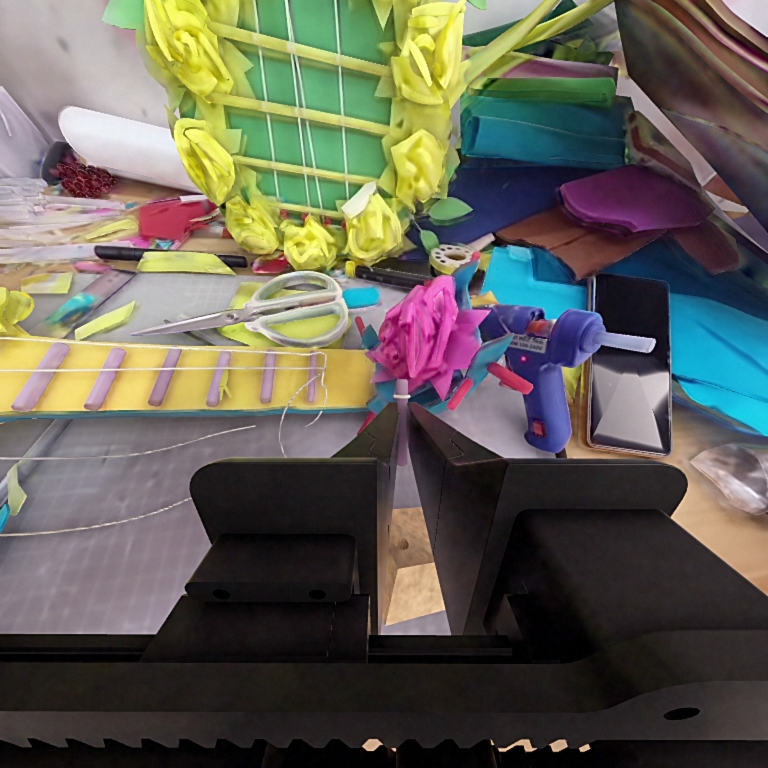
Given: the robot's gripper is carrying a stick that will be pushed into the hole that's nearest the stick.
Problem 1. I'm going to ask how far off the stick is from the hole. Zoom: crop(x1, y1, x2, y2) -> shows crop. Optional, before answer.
crop(290, 380, 510, 600)
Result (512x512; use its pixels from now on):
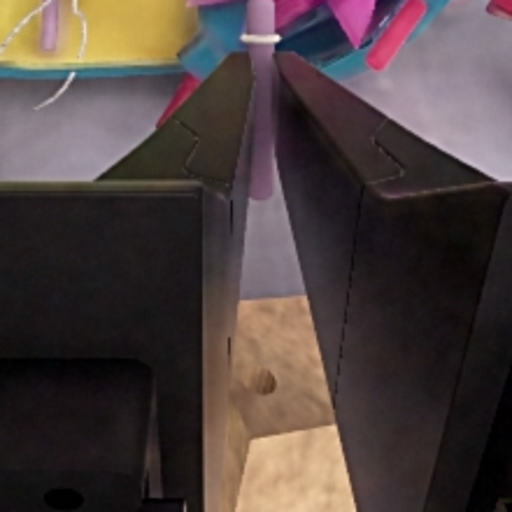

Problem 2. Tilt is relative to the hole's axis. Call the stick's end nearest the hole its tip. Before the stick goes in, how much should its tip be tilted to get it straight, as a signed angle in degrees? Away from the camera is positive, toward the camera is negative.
+4°

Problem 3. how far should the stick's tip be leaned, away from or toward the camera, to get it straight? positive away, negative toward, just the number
+4°

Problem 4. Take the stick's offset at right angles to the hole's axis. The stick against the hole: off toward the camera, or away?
away

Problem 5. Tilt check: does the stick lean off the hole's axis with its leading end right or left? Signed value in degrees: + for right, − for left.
11

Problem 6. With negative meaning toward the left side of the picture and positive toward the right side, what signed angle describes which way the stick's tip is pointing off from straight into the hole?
+11°

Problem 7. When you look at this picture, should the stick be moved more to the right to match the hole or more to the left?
right

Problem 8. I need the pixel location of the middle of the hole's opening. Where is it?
(258, 379)

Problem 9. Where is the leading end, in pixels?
(259, 196)

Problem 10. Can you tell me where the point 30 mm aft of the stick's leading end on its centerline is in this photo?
(260, 48)

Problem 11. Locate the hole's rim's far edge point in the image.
(260, 366)

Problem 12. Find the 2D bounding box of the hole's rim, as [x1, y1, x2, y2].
[240, 364, 276, 395]

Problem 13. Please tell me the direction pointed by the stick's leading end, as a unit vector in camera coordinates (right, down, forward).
[0.00, 1.00, 0.02]

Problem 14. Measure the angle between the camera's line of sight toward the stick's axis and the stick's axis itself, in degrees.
70°

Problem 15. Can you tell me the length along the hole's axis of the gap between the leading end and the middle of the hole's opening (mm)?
34.8 mm

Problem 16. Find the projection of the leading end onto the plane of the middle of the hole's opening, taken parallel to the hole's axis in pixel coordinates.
(227, 351)

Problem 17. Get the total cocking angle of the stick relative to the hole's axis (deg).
12°
